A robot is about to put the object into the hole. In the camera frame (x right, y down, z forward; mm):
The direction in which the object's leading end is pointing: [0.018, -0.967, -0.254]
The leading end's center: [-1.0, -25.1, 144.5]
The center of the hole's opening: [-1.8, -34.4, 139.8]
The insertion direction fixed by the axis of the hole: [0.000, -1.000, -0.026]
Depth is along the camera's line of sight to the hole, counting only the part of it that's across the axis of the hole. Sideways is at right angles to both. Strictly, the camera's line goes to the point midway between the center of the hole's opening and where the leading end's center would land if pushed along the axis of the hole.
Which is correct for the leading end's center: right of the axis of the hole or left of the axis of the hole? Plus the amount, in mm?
Right, 0.8 mm
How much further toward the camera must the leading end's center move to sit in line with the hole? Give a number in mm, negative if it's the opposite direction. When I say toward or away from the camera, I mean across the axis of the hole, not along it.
4.5
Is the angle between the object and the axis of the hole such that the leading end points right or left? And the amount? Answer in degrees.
Right, 1°
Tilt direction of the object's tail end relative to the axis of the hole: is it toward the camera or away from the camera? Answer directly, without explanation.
Away
